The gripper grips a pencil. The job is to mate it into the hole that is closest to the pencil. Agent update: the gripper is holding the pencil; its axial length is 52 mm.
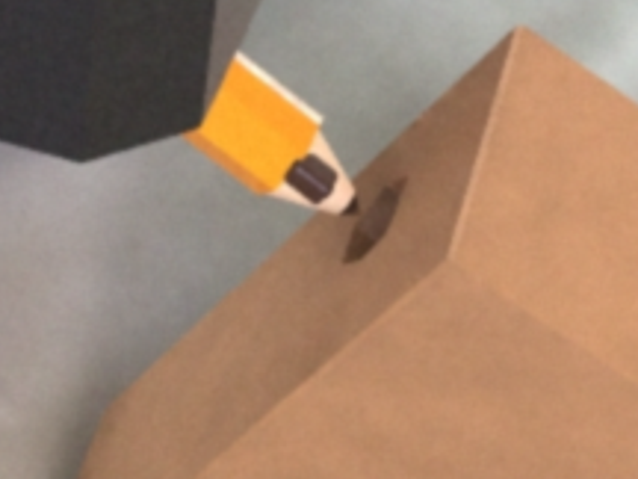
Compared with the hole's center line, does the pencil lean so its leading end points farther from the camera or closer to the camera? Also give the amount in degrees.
farther, 1°

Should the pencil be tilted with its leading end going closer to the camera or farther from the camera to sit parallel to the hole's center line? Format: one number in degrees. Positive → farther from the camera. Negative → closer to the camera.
-1

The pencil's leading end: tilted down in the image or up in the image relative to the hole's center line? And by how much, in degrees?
down, 4°

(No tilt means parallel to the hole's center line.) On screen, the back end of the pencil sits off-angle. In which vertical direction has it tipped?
Up
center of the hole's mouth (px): (375, 221)
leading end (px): (363, 216)
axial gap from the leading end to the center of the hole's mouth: 1.4 mm
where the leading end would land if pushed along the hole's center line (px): (373, 223)
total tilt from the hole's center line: 4°
